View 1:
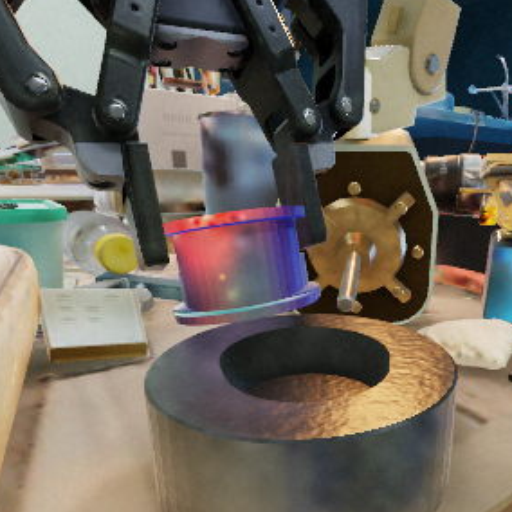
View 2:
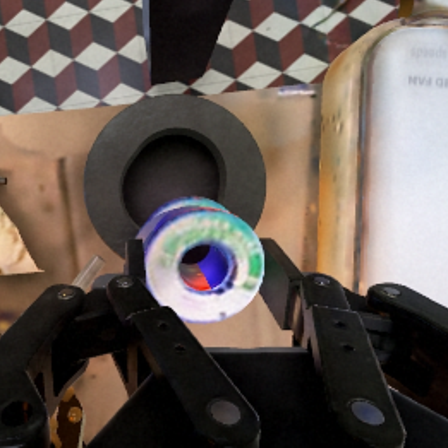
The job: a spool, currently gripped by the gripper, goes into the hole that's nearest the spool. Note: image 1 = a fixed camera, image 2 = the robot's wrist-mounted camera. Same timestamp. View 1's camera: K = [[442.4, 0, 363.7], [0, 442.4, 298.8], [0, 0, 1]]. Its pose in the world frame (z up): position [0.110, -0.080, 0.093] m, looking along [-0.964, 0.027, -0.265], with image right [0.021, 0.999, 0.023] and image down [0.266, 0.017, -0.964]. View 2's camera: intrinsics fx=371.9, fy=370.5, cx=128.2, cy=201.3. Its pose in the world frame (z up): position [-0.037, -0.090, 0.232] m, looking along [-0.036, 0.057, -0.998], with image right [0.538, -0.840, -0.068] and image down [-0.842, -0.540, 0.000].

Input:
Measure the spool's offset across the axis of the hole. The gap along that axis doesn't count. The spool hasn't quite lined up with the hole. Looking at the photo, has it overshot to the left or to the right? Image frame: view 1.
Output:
It has overshot to the left.
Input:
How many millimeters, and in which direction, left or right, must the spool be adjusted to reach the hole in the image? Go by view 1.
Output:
18.9 mm, right
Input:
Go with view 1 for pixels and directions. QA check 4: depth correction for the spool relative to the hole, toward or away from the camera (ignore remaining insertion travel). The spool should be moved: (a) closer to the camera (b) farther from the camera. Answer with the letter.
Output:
a
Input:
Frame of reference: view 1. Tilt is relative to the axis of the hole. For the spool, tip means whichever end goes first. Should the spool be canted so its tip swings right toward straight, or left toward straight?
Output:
Left
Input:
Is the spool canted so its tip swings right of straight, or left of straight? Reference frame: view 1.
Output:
Right
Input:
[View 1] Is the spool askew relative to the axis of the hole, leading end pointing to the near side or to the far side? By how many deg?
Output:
near side, 8 degrees
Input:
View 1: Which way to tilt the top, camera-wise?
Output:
Toward the camera.
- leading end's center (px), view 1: (250, 307)
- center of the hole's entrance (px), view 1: (307, 356)
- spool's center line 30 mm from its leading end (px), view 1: (235, 227)
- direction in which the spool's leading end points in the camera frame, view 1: [0.15, 0.98, 0.15]
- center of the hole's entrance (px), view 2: (173, 184)
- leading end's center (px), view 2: (186, 253)
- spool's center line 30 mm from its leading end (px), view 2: (198, 276)
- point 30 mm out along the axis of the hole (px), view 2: (177, 181)
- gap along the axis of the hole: 8.4 mm
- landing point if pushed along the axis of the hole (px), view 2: (184, 251)
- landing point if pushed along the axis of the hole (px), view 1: (251, 329)
